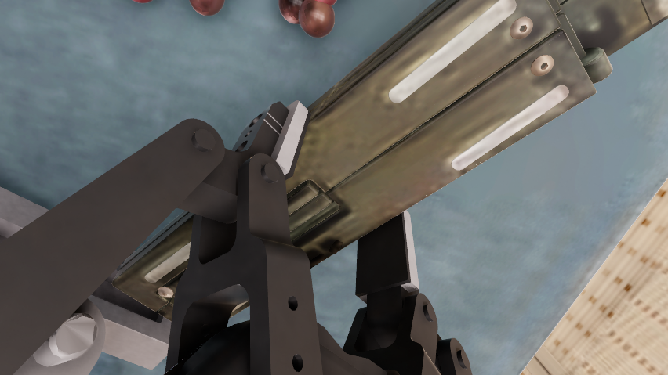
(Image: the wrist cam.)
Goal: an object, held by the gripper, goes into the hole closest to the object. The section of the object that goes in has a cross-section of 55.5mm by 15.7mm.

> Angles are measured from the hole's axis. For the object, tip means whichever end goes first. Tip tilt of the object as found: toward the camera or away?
As found, the tip is tilted 3° toward the camera.
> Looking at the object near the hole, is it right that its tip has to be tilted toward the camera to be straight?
No
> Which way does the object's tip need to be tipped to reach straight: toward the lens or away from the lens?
Away from the lens, by 3°.
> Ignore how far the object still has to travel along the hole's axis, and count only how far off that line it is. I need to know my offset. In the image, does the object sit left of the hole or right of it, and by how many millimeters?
Right of it, 21.6 mm
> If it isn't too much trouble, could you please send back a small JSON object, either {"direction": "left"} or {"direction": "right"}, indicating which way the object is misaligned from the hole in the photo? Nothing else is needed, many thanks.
{"direction": "right"}
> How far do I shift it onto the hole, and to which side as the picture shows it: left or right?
21.6 mm to the left
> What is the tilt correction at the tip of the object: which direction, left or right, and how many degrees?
Right, 9°
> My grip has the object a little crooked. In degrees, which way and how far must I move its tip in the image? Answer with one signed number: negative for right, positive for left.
-9°
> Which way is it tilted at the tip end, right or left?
left
